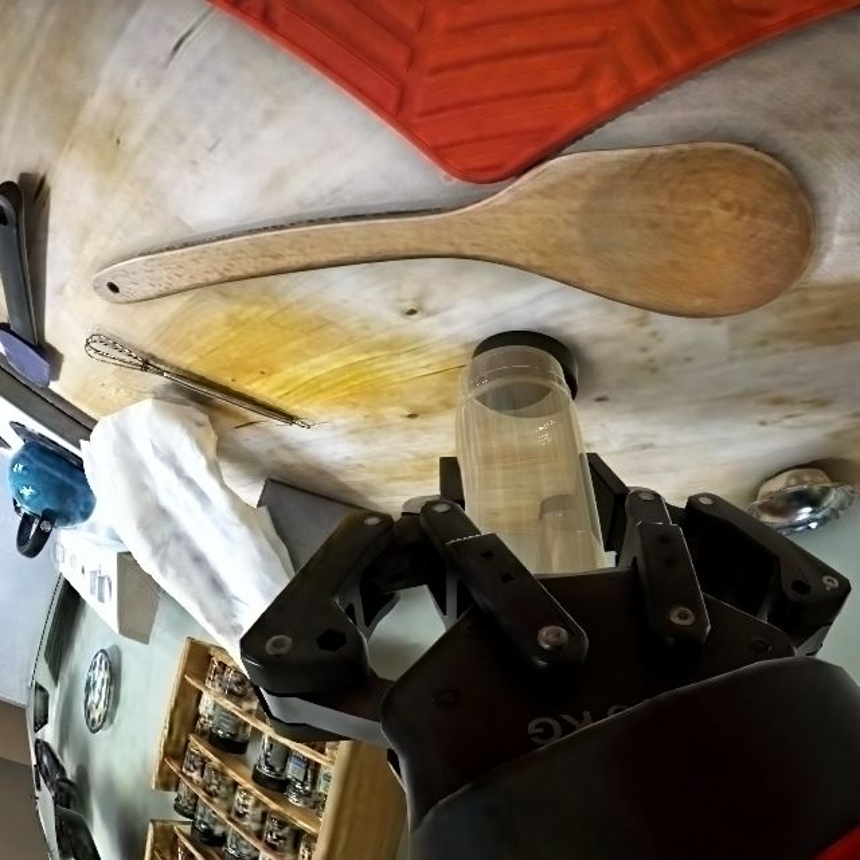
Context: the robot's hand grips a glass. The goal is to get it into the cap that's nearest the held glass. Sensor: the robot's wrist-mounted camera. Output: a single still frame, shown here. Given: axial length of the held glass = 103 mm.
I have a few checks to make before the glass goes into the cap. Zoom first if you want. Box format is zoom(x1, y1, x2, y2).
zoom(340, 250, 710, 620)
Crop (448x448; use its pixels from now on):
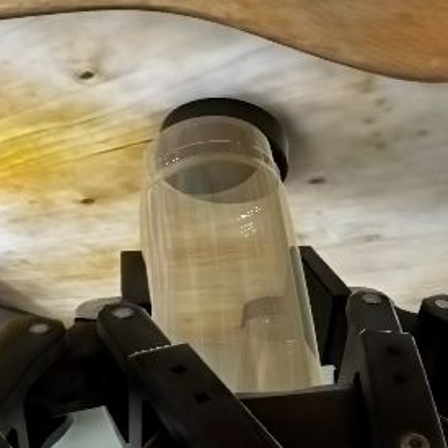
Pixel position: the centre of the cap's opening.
(220, 167)
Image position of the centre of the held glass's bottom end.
(206, 161)
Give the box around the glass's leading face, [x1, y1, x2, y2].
[141, 115, 270, 199]
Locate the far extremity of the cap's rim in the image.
(216, 202)
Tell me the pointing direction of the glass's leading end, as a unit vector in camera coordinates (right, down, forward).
[-0.01, -0.83, 0.56]
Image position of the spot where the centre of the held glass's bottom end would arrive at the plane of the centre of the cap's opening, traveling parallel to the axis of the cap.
(208, 147)
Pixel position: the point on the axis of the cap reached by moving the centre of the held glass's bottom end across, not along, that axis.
(219, 181)
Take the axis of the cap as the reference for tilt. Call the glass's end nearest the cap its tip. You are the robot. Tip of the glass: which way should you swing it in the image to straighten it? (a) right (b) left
a
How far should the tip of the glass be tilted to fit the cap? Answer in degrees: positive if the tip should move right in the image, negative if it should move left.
+12°
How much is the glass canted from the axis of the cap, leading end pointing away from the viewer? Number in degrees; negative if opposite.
+3
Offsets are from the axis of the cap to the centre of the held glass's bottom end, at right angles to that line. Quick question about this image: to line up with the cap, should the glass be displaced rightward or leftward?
It should be displaced rightward.
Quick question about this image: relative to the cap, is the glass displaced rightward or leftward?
It's displaced leftward.
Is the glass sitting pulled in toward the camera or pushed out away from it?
Pulled in toward the camera, 11 mm.
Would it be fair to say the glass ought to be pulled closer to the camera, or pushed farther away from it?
pushed
